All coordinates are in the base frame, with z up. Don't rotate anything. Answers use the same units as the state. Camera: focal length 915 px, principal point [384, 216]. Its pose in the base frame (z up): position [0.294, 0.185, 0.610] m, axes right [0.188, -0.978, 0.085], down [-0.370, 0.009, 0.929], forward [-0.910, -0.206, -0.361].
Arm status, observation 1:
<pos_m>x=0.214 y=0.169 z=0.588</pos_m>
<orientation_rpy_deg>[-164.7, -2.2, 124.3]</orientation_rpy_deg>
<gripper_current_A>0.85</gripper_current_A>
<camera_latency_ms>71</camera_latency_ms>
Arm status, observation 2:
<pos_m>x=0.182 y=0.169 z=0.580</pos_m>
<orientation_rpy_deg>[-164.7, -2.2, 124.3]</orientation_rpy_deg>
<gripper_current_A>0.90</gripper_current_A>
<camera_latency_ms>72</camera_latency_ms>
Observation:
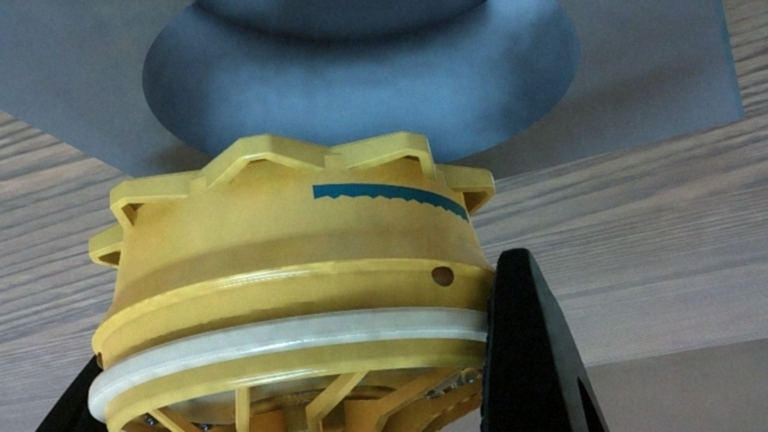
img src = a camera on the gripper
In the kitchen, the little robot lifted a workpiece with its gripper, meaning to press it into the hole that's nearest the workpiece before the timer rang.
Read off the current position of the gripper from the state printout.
x=0.182 y=0.169 z=0.580
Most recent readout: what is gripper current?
0.90 A
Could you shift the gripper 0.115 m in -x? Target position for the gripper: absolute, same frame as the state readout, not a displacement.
x=0.067 y=0.169 z=0.580
